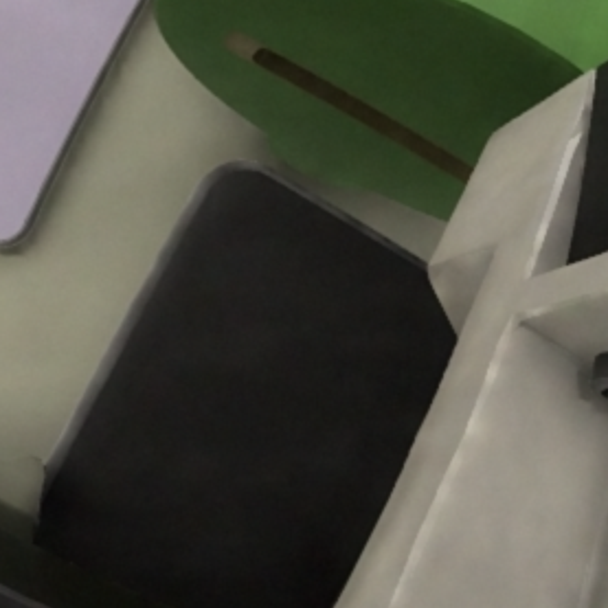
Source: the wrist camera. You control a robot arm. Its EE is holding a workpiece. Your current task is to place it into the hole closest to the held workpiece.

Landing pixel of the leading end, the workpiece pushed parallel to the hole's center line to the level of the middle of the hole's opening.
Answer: (403, 142)

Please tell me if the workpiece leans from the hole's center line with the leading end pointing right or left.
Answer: Right

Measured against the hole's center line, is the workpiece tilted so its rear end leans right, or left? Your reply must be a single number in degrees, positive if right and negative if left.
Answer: -2

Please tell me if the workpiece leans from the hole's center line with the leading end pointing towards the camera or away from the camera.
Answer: Away

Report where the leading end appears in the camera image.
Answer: (366, 227)

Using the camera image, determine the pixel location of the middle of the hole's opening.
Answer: (404, 136)

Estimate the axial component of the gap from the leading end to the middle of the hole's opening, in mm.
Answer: 21.9 mm

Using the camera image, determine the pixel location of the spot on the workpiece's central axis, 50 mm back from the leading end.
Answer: (262, 426)

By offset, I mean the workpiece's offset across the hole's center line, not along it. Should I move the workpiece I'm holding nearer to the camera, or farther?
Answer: I should move it nearer.

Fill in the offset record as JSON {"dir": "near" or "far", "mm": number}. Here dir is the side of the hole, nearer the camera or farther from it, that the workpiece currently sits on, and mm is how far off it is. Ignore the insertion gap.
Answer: {"dir": "far", "mm": 4.1}

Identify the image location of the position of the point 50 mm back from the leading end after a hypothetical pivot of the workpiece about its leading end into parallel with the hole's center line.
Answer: (270, 429)

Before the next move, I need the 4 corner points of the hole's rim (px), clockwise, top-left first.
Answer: (261, 45), (543, 213), (515, 214), (249, 59)

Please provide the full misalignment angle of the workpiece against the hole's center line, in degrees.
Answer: 4°

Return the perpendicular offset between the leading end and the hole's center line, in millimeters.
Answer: 4.1 mm
